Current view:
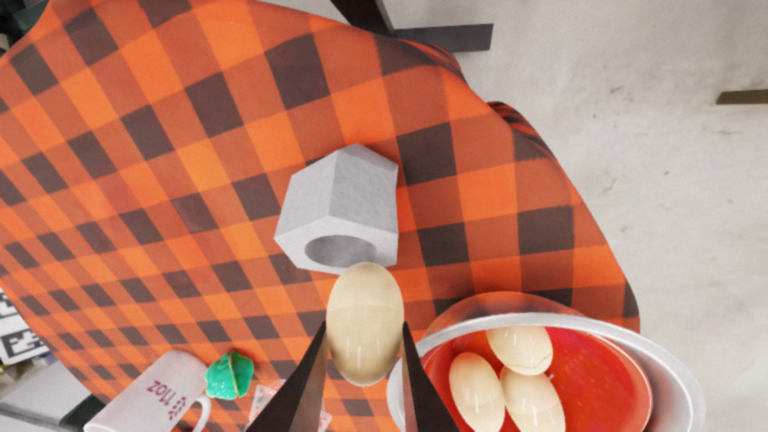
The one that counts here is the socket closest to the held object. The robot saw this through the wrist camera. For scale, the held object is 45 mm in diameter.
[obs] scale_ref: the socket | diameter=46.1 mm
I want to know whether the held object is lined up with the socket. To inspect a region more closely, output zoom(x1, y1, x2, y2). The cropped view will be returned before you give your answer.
zoom(240, 182, 490, 432)
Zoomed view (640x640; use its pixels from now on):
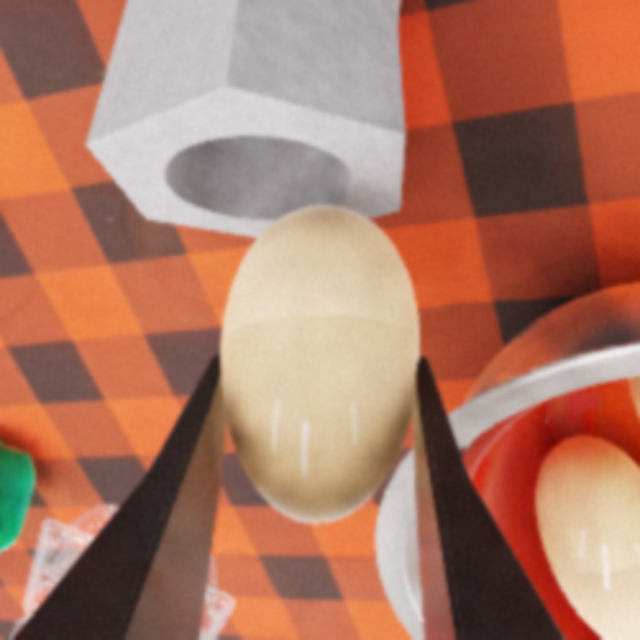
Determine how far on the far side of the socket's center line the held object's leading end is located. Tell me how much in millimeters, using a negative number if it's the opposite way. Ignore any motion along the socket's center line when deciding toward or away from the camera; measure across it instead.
7.8
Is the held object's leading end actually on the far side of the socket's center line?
Yes
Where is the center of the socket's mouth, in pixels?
(260, 183)
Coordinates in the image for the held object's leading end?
(324, 211)
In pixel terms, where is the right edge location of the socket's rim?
(352, 185)
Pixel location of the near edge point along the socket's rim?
(258, 135)
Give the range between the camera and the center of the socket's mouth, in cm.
15.2 cm
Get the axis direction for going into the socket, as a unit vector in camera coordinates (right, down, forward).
[-0.03, -0.81, 0.58]
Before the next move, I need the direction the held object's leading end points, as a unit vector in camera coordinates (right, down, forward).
[-0.03, -0.82, 0.57]
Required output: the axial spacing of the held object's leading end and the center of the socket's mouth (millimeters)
3.8
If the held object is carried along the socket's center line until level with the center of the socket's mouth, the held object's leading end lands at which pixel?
(324, 198)
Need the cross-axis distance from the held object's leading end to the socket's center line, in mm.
18.1
